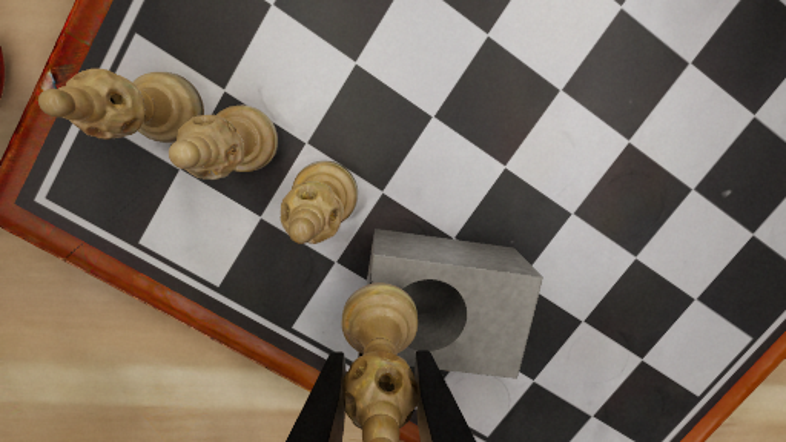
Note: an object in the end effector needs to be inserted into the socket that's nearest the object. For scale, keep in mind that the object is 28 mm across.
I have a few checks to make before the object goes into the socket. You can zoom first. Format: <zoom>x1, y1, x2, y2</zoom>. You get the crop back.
<zoom>180, 112, 510, 442</zoom>
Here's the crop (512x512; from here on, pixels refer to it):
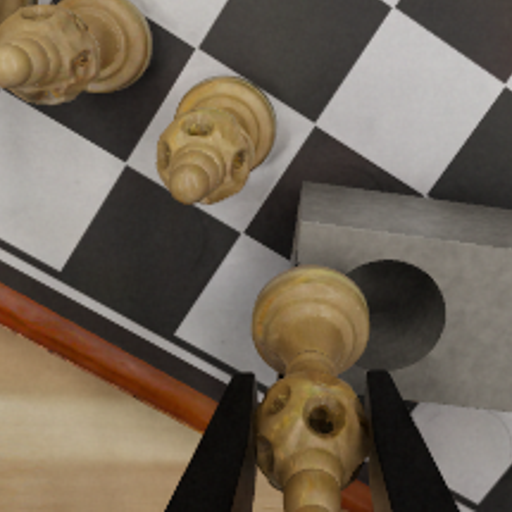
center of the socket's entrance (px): (385, 316)
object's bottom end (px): (310, 312)
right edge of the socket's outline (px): (445, 309)
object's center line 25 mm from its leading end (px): (309, 376)
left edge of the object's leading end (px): (255, 318)
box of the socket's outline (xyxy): [324, 259, 445, 371]
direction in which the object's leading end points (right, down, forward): [-0.02, -0.33, 0.95]
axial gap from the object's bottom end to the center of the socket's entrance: 3.9 mm
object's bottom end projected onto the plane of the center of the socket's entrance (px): (310, 305)

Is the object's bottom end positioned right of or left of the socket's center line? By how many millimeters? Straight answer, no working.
18.2 mm left

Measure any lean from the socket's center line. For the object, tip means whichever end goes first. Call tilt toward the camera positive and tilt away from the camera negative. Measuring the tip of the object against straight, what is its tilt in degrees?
+5°

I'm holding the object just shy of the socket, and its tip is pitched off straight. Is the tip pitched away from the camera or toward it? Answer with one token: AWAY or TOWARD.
TOWARD

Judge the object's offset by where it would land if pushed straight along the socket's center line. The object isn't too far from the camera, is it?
No, it isn't.

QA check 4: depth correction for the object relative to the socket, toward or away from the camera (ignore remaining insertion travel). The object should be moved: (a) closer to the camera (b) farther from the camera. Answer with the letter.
b
